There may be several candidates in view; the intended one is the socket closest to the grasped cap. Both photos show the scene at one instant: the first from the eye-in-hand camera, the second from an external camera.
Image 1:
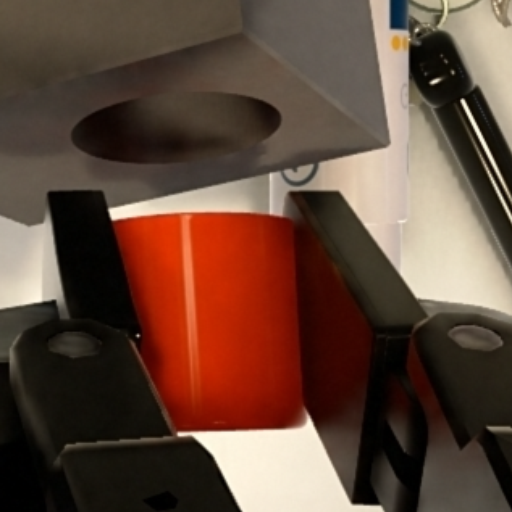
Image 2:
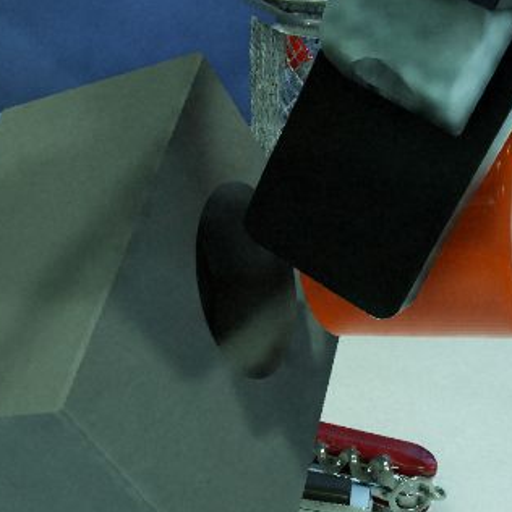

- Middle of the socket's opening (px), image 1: [175, 130]
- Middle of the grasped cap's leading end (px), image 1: [189, 228]
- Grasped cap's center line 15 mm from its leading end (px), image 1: [194, 347]
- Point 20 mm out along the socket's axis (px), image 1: [189, 276]
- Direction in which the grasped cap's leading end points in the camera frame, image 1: [-0.03, -0.98, 0.21]
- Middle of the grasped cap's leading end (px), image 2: [339, 232]
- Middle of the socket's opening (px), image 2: [249, 279]
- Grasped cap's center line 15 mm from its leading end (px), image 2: [453, 229]
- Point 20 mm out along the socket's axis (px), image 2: [385, 258]
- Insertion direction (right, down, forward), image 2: [-0.79, 0.14, 0.60]
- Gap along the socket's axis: 15 mm
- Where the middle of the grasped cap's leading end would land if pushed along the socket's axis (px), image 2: [241, 249]
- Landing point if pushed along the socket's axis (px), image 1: [178, 119]
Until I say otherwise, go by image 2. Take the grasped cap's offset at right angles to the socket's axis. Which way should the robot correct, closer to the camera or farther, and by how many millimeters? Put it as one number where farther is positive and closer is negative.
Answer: +1 mm
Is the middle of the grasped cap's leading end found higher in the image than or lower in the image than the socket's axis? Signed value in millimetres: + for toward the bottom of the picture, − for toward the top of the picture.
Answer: -4
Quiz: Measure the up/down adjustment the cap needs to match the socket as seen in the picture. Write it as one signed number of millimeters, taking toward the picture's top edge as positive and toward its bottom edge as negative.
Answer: -4 mm
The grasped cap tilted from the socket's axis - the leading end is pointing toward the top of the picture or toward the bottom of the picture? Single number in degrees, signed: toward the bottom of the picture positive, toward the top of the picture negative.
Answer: -8
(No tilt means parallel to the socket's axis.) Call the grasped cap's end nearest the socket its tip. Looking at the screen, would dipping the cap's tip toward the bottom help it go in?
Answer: Yes
